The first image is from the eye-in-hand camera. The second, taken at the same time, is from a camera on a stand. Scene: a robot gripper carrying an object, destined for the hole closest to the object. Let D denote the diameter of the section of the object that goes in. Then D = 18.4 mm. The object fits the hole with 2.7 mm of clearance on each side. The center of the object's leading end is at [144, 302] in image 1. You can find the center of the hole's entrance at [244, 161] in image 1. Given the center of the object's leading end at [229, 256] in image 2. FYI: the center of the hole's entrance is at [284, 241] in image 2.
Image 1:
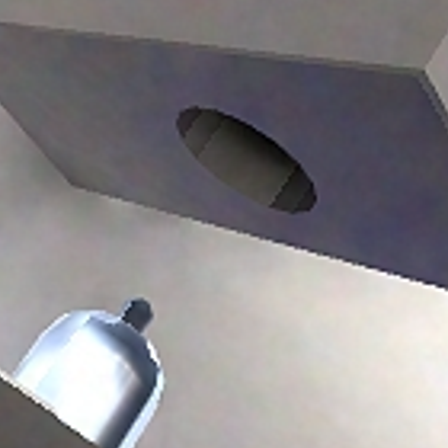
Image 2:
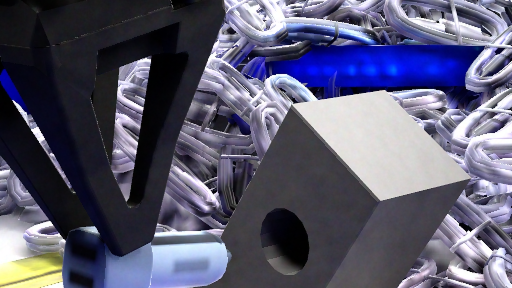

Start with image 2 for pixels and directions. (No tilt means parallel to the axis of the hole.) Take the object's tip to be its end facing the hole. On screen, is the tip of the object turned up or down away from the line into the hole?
down
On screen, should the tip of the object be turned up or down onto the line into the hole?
up
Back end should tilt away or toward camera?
away
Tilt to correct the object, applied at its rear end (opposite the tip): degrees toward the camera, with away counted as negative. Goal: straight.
-2°
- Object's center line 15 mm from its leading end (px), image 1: [86, 390]
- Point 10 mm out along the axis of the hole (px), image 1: [208, 214]
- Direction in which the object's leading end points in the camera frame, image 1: [0.52, -0.69, 0.50]
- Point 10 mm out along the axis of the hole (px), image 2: [264, 246]
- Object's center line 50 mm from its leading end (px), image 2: [111, 264]
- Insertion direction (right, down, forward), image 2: [0.72, -0.13, 0.69]
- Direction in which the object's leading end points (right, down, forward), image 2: [0.72, 0.01, 0.70]
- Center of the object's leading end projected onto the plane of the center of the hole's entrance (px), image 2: [283, 241]
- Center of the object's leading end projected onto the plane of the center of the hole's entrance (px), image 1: [241, 159]
